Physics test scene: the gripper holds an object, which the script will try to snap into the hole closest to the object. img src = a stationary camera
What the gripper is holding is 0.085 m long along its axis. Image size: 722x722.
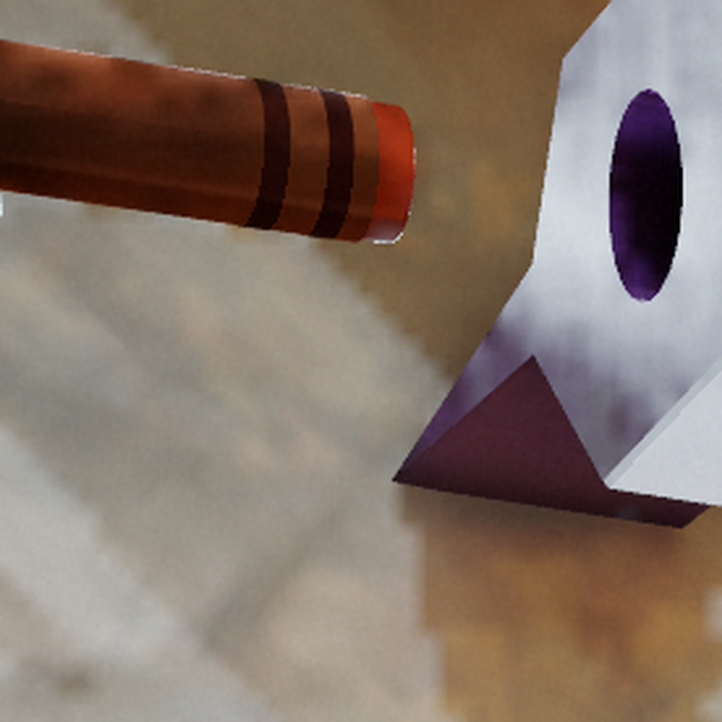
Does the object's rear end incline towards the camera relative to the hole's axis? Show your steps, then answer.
If it were straight, the object would be seen about 68° from end-on
It's seen about 71° from end-on
Its rear end leans 71 - 68 = 3° away from the camera, so its leading end points towards the camera
=> no

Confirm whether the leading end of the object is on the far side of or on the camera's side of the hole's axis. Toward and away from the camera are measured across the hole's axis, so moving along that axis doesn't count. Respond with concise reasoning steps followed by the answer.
Leading end at (401, 175), hole at (645, 195)
Gap along the axis ≈ 18.9 mm
Pushed straight in, it lands at (629, 216)
Its miss has a component of 11.5 px away from the camera
Scale that way ≈ 5.56 px/mm
Offset = 11.5 / 5.56 = 2.1 mm
=> far side

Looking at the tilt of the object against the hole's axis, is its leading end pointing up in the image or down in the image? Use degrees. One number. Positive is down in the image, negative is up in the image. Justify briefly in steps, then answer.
Leading end at (401, 175)
20 mm back along its center line: (143, 135)
If it were straight, that would be at (150, 130)
The difference has a component of 6.6 px down in the image
At about 13.75 px/mm, that's 6.6 / 13.75 = 0.5 mm
Its rear end leans asin(0.5 / 20) = 1° that way, so its leading end points up in the image
=> -1

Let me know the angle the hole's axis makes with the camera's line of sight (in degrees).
65°

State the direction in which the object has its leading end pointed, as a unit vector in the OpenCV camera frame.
[0.93, 0.14, 0.35]

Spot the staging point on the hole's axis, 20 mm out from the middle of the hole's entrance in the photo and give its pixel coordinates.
(402, 150)

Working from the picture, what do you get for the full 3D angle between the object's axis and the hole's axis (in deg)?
4°

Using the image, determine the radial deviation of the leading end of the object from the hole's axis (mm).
2.7 mm
